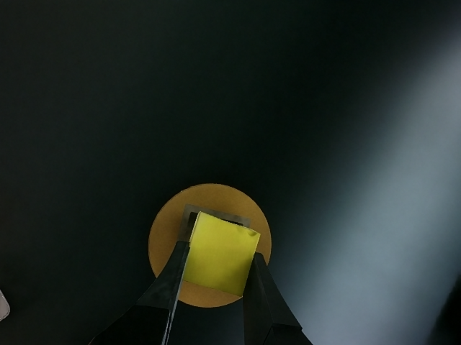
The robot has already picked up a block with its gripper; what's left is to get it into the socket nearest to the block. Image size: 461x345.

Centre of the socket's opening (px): (211, 245)
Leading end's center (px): (215, 247)
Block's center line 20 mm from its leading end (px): (218, 251)
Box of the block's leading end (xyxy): [180, 213, 249, 283]
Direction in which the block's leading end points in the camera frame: [-0.12, 0.14, 0.98]
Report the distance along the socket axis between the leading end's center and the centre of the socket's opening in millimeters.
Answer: Can't tell exactly when looking along the axis: probably 0 to 16 mm. A side view would help.
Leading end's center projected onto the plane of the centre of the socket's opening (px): (214, 244)
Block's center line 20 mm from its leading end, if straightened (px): (218, 255)
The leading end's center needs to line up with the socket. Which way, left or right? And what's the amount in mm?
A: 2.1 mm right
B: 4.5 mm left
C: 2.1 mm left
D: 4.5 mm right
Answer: C
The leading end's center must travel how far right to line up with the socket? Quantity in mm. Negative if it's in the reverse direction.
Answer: -2.1
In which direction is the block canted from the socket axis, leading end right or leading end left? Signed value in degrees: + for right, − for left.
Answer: 0.1
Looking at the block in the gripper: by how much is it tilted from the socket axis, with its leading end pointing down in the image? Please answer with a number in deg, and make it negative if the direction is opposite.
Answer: 6.5
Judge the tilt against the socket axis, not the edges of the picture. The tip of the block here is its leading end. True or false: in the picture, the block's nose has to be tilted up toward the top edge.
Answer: True
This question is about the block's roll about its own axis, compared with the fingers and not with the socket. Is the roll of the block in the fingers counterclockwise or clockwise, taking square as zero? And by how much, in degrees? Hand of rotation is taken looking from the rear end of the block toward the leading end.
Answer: 6.4° clockwise
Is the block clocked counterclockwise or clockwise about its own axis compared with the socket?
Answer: Clockwise
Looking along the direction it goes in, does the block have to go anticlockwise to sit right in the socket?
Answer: Yes
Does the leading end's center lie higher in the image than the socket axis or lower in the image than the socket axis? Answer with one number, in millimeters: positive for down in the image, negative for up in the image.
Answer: -0.6
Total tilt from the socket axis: 6.5°
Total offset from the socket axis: 2.2 mm
